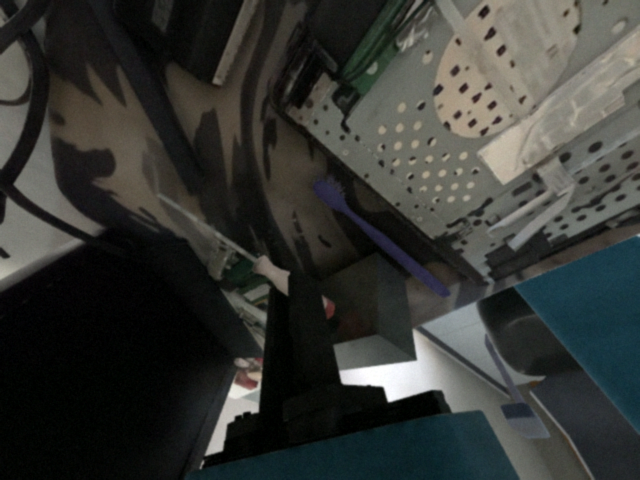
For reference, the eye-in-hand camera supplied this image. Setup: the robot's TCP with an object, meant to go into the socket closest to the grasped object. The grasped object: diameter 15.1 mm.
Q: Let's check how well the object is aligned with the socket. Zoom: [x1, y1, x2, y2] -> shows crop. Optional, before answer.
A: [260, 260, 370, 370]
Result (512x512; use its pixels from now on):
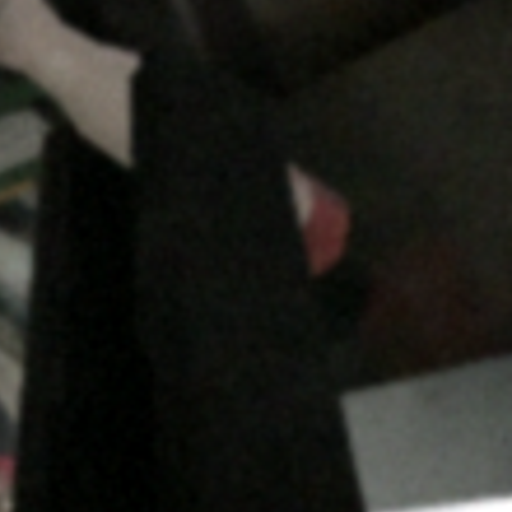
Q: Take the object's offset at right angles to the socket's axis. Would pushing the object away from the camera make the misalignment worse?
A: No
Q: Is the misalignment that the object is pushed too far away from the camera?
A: No
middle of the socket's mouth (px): (334, 301)
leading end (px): (323, 241)
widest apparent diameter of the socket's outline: 104 px
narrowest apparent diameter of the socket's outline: 59 px
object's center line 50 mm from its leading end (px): (85, 77)
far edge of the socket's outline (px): (310, 285)
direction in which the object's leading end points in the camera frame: [0.73, 0.61, 0.33]
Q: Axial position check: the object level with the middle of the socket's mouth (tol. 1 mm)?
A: no
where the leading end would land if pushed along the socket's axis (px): (372, 272)
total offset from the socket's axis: 9 mm
